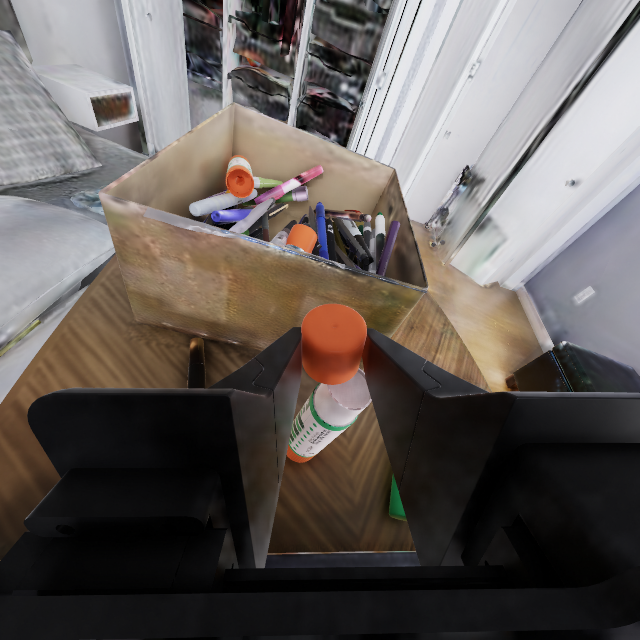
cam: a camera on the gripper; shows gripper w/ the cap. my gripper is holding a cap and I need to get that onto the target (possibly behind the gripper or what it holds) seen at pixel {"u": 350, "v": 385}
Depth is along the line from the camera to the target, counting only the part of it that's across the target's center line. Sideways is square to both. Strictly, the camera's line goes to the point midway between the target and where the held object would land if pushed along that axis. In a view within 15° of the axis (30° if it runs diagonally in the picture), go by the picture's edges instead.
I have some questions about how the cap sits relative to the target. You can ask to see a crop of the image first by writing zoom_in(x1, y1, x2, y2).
zoom_in(240, 290, 380, 430)
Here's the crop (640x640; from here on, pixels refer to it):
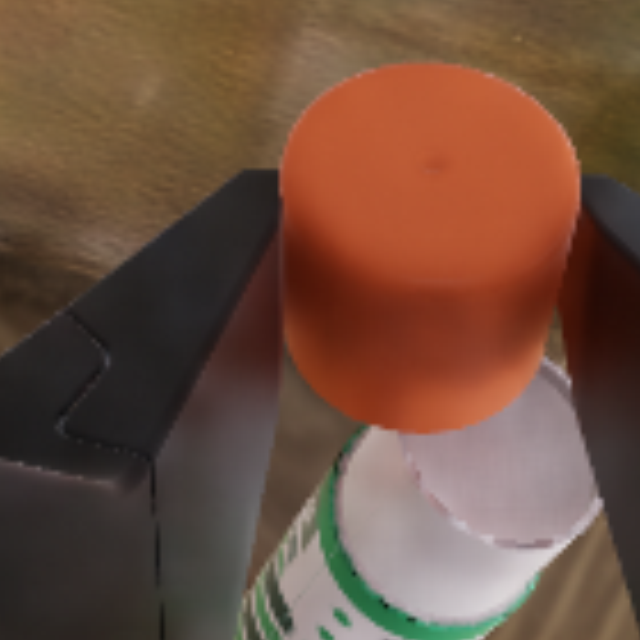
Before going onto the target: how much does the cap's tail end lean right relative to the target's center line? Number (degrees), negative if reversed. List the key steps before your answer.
Leading end at [415, 315]
20 mm back along its center line: [429, 185]
If it were straight, that would be at [490, 197]
The difference has a component of 55.2 px left
At about 11.66 px/mm, that's 55.2 / 11.66 = 4.7 mm
Its tail end leans asin(4.7 / 20) = 14° that way, so its leading end points right
Answer: -14
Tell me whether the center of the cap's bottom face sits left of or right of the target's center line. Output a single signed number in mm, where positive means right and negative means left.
-14.2
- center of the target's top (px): [505, 437]
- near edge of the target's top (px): [447, 521]
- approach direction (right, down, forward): [-0.29, 0.61, 0.73]
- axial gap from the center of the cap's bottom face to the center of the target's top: 7.3 mm
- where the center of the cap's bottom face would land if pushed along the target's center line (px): [392, 351]
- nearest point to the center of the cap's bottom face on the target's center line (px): [533, 405]
